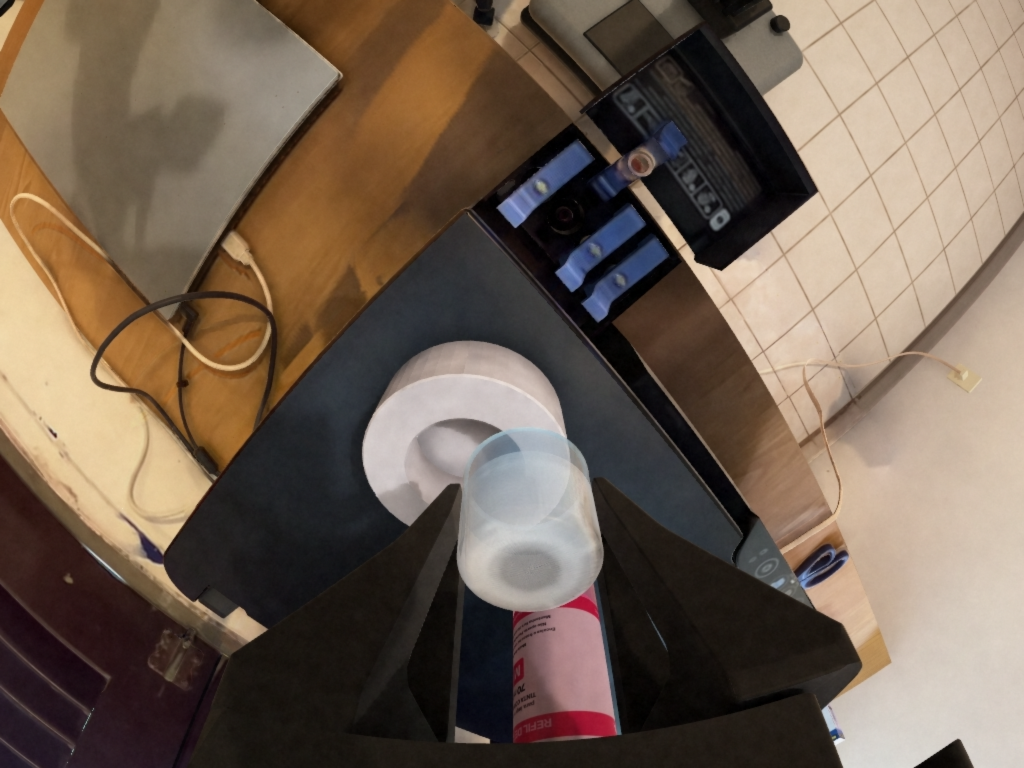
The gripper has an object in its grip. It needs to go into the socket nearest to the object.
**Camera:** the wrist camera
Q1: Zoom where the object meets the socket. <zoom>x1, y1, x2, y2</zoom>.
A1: <zoom>280, 220, 730, 670</zoom>
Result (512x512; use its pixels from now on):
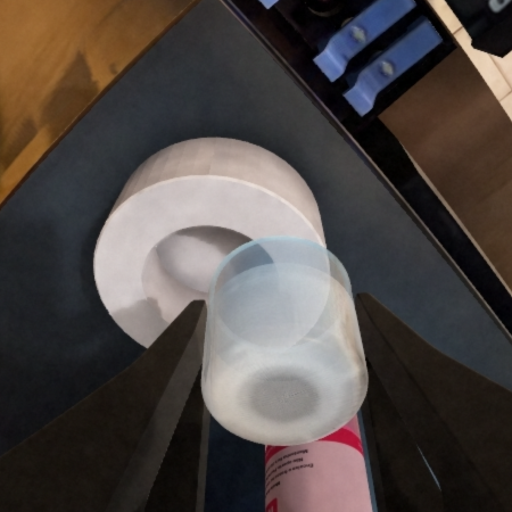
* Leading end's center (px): (280, 297)
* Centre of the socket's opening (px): (209, 285)
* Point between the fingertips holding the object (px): (281, 318)
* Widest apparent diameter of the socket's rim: 139 px
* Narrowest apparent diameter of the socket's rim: 110 px
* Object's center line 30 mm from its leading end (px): (284, 381)
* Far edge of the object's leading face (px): (274, 352)
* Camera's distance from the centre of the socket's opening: 14.7 cm
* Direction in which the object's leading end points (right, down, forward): [-0.01, -0.38, 0.93]
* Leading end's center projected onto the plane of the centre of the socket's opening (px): (278, 265)
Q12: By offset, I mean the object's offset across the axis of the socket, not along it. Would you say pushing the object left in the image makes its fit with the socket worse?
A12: No
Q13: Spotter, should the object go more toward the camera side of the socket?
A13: No
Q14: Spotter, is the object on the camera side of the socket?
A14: Yes
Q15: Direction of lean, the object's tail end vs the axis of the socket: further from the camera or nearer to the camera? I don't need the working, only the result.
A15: Nearer
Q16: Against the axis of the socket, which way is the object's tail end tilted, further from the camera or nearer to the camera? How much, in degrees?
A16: Nearer, 4°
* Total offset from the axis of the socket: 20.1 mm
